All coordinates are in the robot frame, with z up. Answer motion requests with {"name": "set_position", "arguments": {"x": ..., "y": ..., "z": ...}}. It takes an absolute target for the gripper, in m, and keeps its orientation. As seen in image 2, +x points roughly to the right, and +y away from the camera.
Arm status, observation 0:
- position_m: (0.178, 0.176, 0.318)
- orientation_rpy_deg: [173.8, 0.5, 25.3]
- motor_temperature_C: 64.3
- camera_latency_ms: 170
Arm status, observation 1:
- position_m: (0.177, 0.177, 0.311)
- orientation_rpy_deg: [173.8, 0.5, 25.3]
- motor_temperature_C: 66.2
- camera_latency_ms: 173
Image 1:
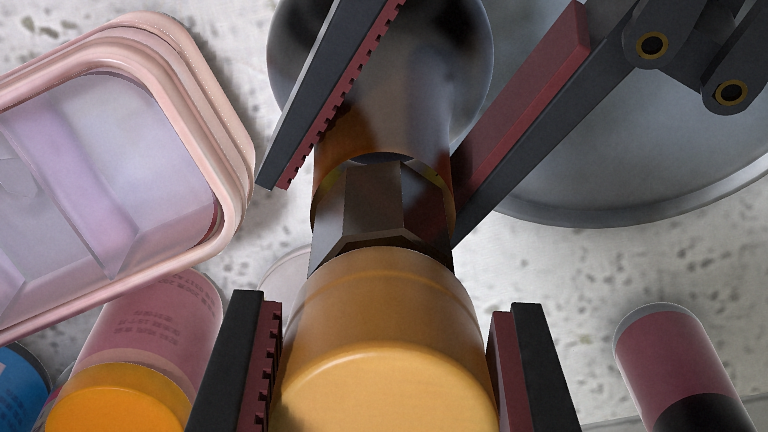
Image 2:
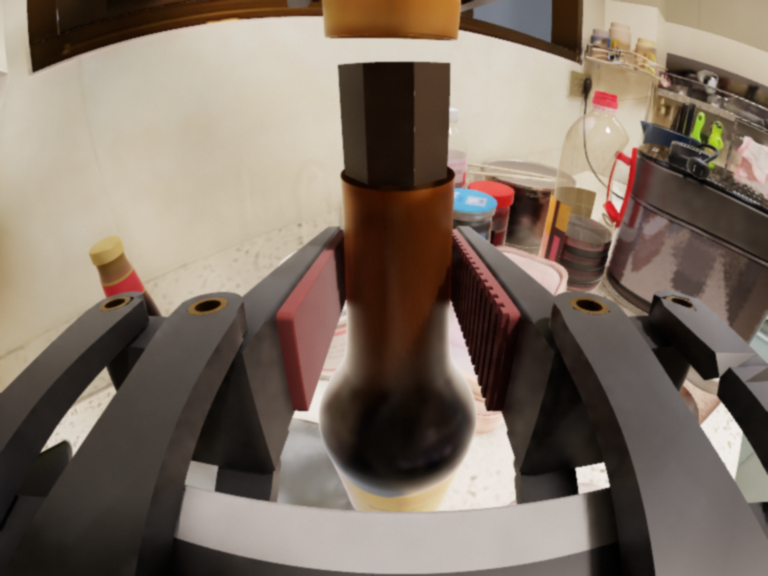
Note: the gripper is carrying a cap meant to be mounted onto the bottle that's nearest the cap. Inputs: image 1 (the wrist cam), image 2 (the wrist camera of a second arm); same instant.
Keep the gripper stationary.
{"name": "set_position", "arguments": {"x": 0.177, "y": 0.177, "z": 0.311}}
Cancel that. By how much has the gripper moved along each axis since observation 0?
(-0.001, 0.001, -0.007)
